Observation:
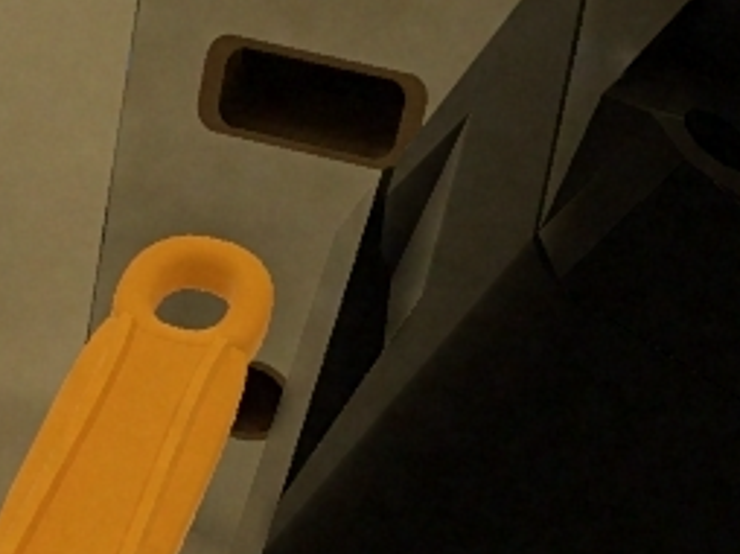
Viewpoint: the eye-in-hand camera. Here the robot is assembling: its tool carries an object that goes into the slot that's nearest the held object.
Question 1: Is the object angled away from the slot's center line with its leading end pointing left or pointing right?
Right
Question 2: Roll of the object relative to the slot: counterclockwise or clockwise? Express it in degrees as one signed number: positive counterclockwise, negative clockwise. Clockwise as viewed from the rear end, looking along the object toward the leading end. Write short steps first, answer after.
Across its leading end, its midline runs from (178,245) to (256,265)
Matched to the slot, that would run from (178,245) to (256,265)
So it's rolled about 0°
So: 0
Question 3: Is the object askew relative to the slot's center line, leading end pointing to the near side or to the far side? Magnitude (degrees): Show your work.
If it were straight, the object would be seen about 33° from end-on
It's seen about 35° from end-on
Its rear end leans 35 - 33 = 2° to the far side, so its leading end points to the near side
So: Near side, 2 deg
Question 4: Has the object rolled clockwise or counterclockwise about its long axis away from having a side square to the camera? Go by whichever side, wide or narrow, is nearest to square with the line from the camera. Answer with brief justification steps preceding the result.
Across its leading end, its midline runs from (178,245) to (256,265)
Square to the camera, that would run from (180,238) to (254,272)
So it's rolled about 12° counterclockwise
So: Counterclockwise
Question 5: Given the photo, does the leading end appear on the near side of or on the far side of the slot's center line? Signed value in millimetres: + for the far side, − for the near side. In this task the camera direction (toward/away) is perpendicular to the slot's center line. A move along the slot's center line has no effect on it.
9.8
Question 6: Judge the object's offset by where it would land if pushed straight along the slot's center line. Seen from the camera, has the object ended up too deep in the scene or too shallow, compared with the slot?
Too deep
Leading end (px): (217,255)
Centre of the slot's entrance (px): (310,103)
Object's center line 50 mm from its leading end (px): (98,510)
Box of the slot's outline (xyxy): [218, 48, 405, 157]
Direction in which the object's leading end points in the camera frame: [0.33, -0.62, 0.71]
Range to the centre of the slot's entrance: 28.1 cm
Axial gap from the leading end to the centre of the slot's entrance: 24.8 mm
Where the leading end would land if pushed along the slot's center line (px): (257,156)
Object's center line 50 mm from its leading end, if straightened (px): (116,503)
